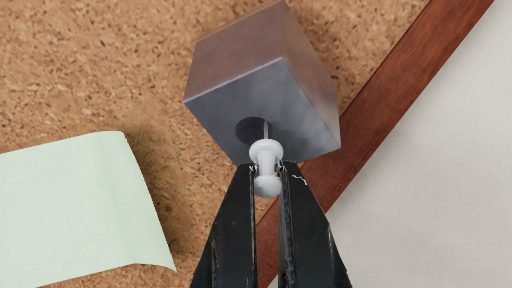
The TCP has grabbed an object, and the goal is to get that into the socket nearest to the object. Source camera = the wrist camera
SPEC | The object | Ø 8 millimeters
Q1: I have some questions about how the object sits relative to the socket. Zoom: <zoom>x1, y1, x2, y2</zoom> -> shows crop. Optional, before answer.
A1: <zoom>170, 30, 360, 220</zoom>
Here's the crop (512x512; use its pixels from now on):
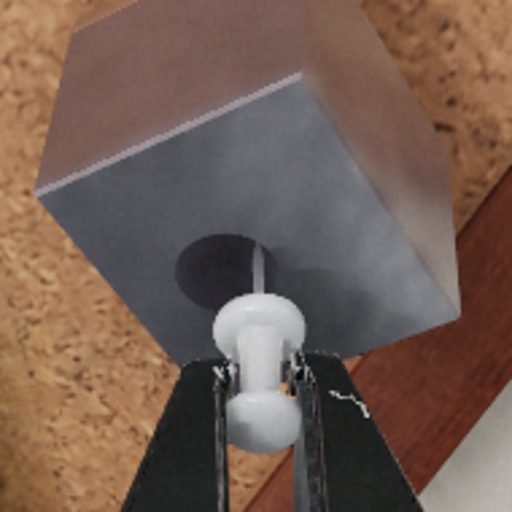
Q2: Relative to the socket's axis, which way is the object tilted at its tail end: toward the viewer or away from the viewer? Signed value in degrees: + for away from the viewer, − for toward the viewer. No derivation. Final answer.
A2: -0.3
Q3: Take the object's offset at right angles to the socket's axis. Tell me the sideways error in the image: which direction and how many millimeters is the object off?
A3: Right, 2.6 mm
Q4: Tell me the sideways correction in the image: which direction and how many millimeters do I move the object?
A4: Left, 2.6 mm
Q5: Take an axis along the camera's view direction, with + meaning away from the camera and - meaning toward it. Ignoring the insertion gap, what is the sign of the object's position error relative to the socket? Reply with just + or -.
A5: -
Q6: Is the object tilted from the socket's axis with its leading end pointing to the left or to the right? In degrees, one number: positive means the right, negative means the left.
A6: -3.3
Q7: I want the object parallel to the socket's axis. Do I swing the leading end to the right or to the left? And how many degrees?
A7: 3.3 deg right
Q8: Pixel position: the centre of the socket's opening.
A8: (227, 274)
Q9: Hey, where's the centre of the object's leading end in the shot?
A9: (257, 240)
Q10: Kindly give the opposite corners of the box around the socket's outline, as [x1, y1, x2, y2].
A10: [174, 233, 280, 313]
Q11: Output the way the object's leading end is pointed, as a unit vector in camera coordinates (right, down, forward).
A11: [0.00, -0.68, 0.73]
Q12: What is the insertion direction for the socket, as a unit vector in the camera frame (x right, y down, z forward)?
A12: [0.05, -0.68, 0.73]
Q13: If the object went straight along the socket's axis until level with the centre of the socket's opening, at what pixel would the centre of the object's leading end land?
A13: (257, 240)
